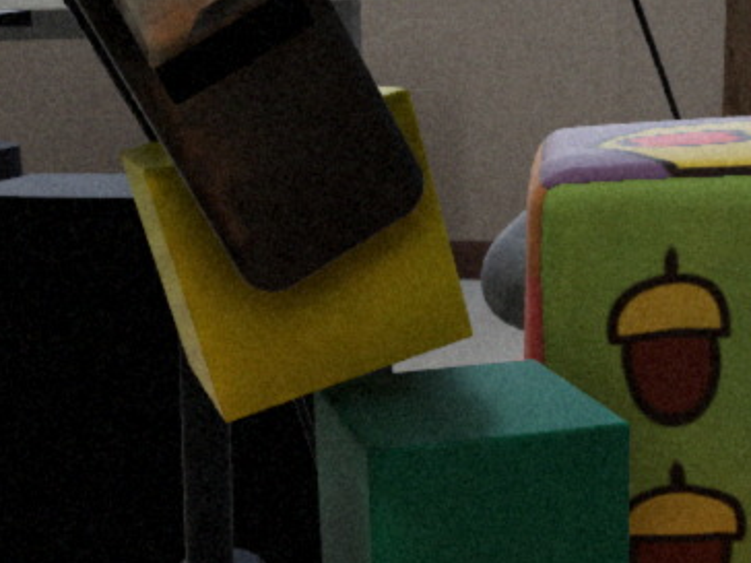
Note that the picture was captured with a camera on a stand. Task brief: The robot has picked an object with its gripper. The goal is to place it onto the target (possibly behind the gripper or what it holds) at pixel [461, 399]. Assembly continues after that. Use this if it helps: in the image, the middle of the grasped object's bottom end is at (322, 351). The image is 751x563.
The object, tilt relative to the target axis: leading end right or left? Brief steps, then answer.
Leading end at (322, 351)
10 mm back along its center line: (299, 273)
If it were straight, that would be at (318, 270)
The difference has a component of 19.4 px left
At about 8.45 px/mm, that's 19.4 / 8.45 = 2.3 mm
Its top leans asin(2.3 / 10) = 13° that way, so its leading end points right
Answer: Right
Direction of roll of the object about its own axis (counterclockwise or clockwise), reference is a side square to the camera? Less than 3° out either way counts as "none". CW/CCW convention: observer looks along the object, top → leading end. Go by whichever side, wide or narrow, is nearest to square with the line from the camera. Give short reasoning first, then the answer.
Across its leading end, its midline runs from (205, 392) to (435, 312)
Square to the camera, that would run from (204, 386) to (440, 316)
So it's rolled about 9° counterclockwise
Answer: Counterclockwise
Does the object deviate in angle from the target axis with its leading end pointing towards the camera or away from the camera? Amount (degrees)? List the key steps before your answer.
If it were straight, the object would be seen about 76° from end-on
It's seen about 74° from end-on
Its top leans 76 - 74 = 2° towards the camera, so its leading end points away from the camera
Answer: Away, 2°
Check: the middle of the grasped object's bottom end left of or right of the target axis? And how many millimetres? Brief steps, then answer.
Leading end at (322, 351), target at (461, 399)
Gap along the axis ≈ 3.8 mm
Pushed straight on, it lands at (324, 382)
Its miss has a component of 136.0 px left
Scale that way ≈ 8.49 px/mm
Offset = 136.0 / 8.49 = 16.0 mm
Answer: Left, 16.0 mm
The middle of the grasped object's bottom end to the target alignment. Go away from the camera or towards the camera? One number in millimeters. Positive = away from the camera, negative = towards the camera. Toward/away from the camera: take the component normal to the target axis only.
-9.3
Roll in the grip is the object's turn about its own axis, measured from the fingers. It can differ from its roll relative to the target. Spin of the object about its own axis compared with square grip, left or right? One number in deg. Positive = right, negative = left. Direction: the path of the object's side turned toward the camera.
2
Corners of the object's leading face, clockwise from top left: (189, 365), (402, 293), (474, 336), (225, 423)
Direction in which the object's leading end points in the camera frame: [0.26, 0.92, 0.29]
